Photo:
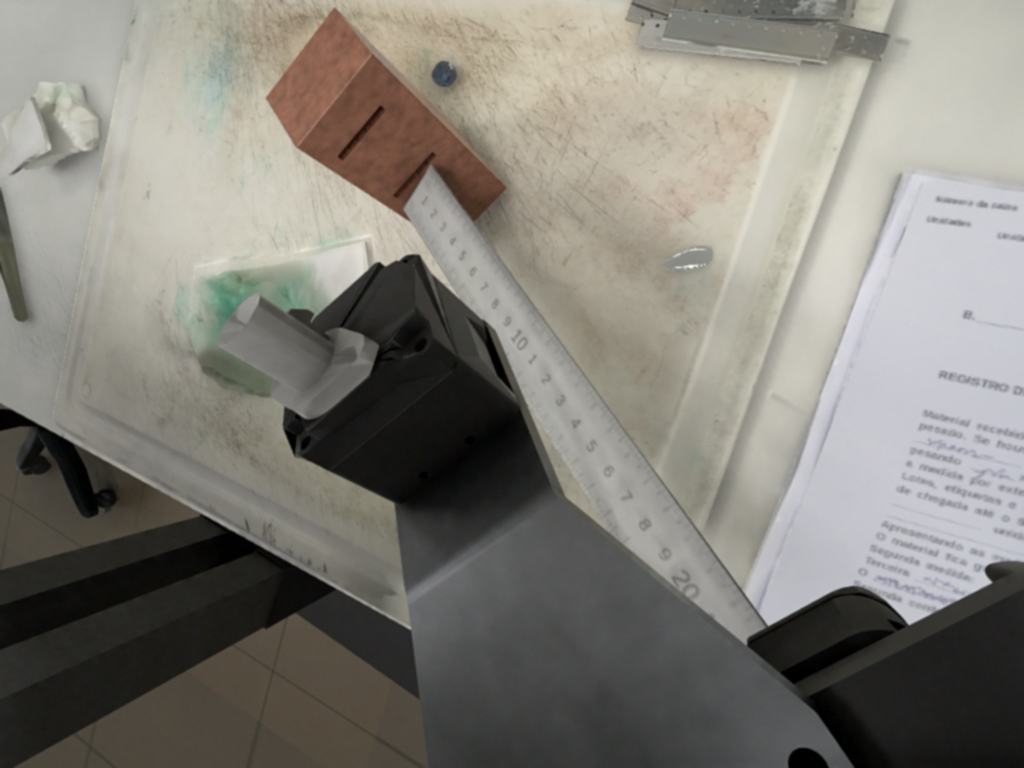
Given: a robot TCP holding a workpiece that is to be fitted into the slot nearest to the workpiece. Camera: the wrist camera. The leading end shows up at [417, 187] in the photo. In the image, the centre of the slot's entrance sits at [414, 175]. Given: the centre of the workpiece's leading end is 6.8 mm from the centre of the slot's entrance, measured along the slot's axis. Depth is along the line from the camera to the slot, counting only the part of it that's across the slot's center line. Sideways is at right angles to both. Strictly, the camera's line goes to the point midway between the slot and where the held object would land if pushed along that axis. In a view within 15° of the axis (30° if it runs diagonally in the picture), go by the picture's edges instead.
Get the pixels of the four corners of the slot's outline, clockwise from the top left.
[432, 151], [436, 155], [397, 198], [392, 195]
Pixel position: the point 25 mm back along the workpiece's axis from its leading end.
[439, 219]
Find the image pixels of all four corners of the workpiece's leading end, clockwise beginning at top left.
[430, 164], [432, 165], [404, 209], [402, 208]
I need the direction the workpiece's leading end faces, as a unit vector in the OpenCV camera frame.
[-0.47, -0.75, 0.47]
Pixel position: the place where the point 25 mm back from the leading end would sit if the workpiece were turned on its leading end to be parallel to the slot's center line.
[442, 221]
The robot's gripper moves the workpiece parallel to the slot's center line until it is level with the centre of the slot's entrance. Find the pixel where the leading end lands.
[410, 178]
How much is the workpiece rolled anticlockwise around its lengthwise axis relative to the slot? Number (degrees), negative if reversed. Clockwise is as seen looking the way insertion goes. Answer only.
12
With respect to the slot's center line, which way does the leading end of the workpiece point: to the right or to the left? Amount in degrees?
Right, 1°
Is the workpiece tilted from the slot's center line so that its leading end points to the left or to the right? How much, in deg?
Right, 1°
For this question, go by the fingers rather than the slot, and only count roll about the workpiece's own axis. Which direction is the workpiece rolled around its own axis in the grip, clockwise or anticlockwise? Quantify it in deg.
Anticlockwise, 15°
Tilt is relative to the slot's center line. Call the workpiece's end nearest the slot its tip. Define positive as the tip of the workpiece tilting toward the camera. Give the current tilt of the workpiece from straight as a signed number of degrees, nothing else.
-5
